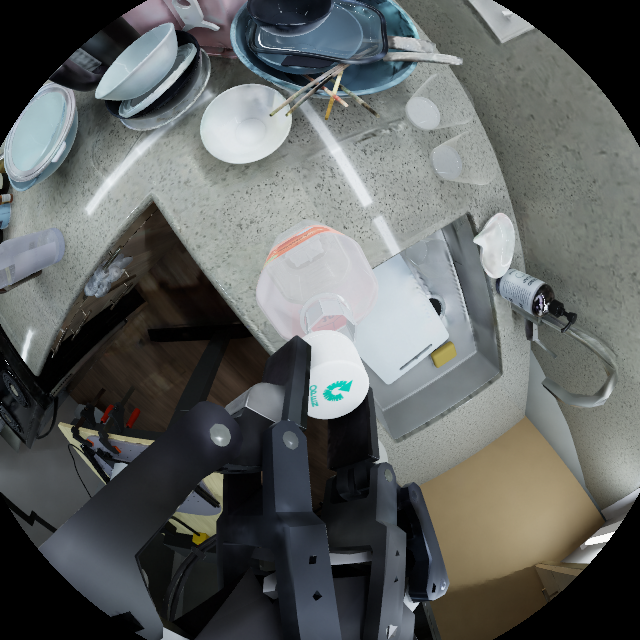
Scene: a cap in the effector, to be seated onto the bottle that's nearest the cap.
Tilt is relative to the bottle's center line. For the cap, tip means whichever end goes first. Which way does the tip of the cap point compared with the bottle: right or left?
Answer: Left
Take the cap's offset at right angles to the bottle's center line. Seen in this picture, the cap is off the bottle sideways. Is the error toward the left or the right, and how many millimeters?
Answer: Toward the left, 9 mm
